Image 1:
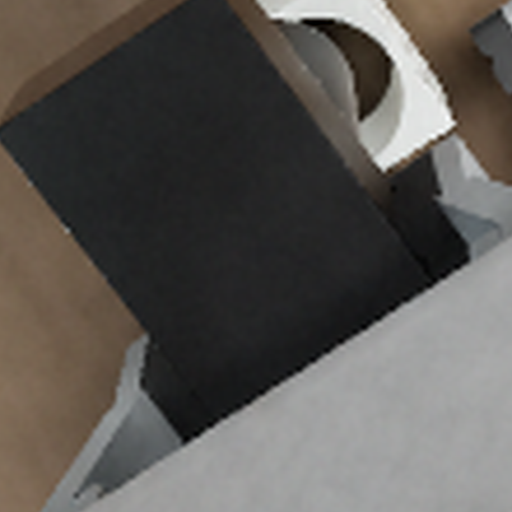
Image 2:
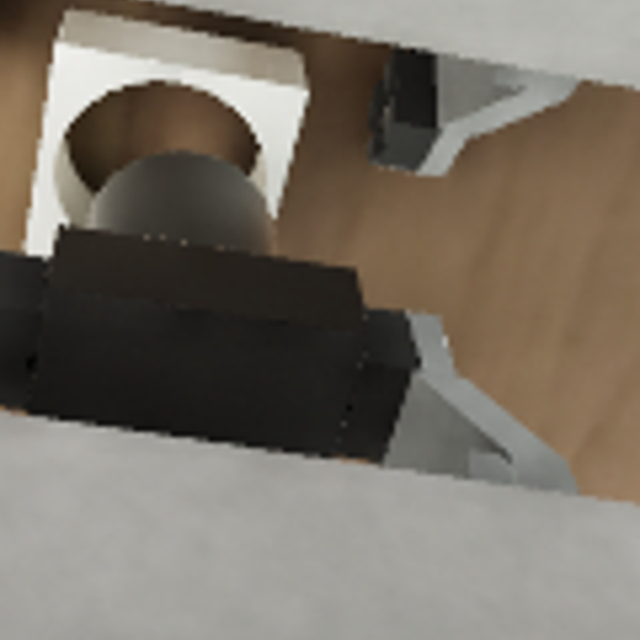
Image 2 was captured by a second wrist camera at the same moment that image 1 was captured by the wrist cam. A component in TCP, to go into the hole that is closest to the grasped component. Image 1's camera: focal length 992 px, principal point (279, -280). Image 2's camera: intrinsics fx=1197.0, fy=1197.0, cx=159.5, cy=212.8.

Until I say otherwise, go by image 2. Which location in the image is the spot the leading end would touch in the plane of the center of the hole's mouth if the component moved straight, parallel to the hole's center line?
(181, 223)

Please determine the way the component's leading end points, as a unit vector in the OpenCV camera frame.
[0.03, -0.50, 0.86]

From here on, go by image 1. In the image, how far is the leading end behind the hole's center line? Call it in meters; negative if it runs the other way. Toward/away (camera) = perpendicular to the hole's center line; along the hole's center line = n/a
-0.0045

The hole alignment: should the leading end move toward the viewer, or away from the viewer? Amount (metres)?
Away, 0.0045 m

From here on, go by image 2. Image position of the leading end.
(180, 231)

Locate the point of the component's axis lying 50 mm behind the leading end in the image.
(176, 394)

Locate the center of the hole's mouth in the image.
(159, 179)

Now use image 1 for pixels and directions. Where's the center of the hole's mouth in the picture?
(317, 100)

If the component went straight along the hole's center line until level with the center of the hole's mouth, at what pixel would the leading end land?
(276, 84)

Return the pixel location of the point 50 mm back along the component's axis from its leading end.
(274, 222)

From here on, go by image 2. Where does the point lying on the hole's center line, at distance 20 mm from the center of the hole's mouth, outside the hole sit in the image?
(156, 230)

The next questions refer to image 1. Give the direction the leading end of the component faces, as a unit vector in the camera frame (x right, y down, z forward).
[0.01, -0.11, 0.99]

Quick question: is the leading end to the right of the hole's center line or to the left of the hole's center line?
Left

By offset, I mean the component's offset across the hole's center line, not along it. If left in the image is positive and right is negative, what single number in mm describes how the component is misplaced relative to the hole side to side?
+9.6 mm

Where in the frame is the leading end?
(276, 91)

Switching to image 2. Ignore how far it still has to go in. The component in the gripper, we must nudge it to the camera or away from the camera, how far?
To the camera, 9.5 mm.

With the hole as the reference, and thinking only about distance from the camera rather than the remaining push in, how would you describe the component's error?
Further from the camera than the target
